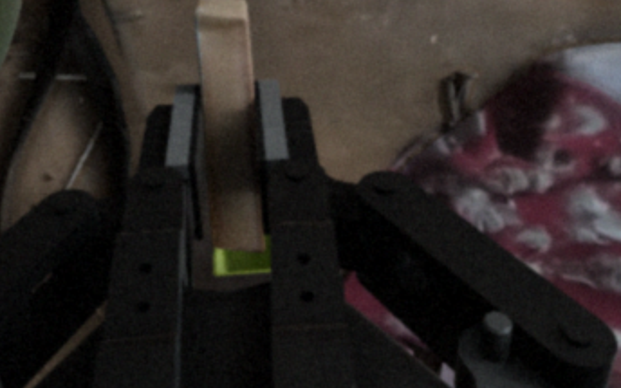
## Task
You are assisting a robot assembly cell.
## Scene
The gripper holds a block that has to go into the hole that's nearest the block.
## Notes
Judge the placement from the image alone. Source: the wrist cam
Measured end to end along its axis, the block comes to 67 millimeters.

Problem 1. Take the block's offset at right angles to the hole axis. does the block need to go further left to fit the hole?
no

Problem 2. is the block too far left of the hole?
yes

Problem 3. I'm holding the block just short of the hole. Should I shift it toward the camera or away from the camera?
I should shift it away from the camera.

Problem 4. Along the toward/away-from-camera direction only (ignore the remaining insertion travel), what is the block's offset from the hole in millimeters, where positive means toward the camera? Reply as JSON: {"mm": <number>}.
{"mm": 19.6}

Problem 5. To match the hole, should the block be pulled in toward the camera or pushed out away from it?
Pushed out

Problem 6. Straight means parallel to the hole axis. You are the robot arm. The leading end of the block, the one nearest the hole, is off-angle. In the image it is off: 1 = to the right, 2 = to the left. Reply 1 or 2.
2
